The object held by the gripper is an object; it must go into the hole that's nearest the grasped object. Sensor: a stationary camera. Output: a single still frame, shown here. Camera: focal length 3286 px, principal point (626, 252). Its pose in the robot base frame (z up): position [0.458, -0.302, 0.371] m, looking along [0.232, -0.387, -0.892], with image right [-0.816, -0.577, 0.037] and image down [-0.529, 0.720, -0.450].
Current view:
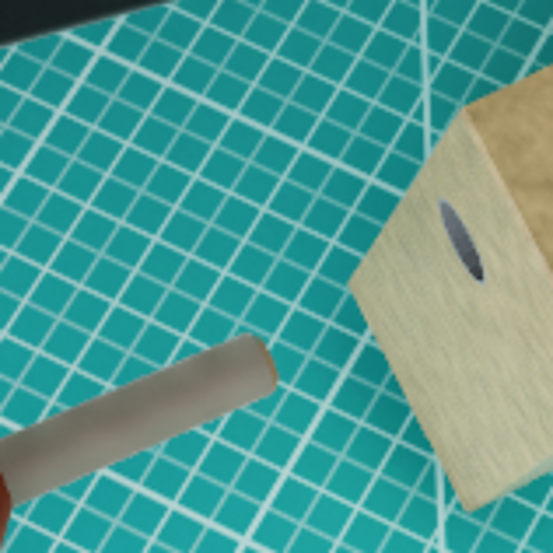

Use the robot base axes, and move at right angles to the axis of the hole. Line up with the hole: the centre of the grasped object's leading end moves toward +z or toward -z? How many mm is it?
-z, 1 mm
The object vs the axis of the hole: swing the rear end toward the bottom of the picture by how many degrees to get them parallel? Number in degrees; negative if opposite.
+2.8
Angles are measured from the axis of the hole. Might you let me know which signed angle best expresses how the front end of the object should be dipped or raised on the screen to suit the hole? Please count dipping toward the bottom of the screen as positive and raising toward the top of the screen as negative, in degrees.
-2.8°
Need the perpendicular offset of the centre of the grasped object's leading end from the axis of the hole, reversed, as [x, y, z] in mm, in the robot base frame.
[2.3, -1.0, -0.8]
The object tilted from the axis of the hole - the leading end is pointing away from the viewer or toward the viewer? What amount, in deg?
away, 3.3 degrees
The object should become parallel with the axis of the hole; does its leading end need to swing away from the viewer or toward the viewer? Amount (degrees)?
toward, 3.3 degrees
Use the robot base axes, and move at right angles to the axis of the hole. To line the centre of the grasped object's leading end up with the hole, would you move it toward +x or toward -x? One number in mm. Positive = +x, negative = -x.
+2
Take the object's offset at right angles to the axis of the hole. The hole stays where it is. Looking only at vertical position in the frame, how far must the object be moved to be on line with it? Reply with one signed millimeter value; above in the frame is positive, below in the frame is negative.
+2 mm
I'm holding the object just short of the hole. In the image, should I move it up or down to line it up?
up
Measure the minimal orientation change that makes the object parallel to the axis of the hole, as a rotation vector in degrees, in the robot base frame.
[-4, 2, 1]
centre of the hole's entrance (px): (461, 241)
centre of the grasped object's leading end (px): (267, 359)
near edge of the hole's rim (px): (470, 237)
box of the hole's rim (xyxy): [440, 201, 483, 282]
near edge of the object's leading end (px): (273, 356)
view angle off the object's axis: 78.3 degrees
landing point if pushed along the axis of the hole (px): (473, 257)
